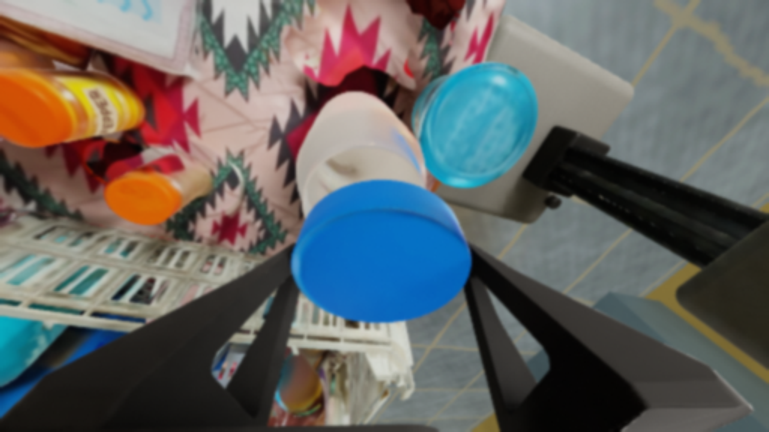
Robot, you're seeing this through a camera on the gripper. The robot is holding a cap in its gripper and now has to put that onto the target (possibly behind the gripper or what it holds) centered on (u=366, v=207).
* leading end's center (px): (381, 248)
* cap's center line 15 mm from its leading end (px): (381, 272)
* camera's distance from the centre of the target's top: 13.9 cm
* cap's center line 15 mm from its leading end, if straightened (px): (385, 270)
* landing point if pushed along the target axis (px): (375, 217)

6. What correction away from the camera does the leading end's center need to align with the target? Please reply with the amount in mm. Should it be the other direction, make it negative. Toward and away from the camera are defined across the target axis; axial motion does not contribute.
-7.9

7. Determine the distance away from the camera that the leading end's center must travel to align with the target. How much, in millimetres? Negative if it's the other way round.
-7.9

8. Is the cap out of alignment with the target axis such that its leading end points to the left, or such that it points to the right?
right

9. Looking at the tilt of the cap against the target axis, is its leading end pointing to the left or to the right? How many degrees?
right, 7°

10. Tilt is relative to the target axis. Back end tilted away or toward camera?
away

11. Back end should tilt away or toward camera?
toward
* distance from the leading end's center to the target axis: 9.0 mm
